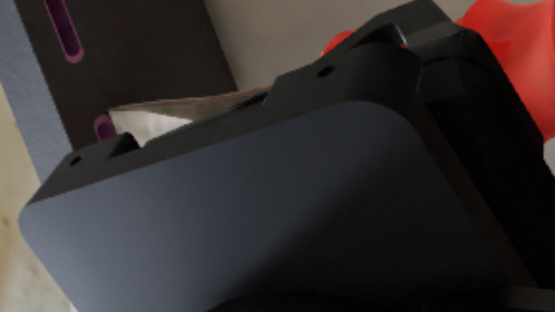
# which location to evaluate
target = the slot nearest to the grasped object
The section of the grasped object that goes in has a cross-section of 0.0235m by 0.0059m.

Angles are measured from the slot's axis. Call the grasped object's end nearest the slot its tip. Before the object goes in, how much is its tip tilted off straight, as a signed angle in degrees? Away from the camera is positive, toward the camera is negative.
+6.9°
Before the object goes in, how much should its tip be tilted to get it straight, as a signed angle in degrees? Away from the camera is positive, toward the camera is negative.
-6.9°
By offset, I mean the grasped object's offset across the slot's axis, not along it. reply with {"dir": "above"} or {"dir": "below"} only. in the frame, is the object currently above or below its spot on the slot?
{"dir": "above"}
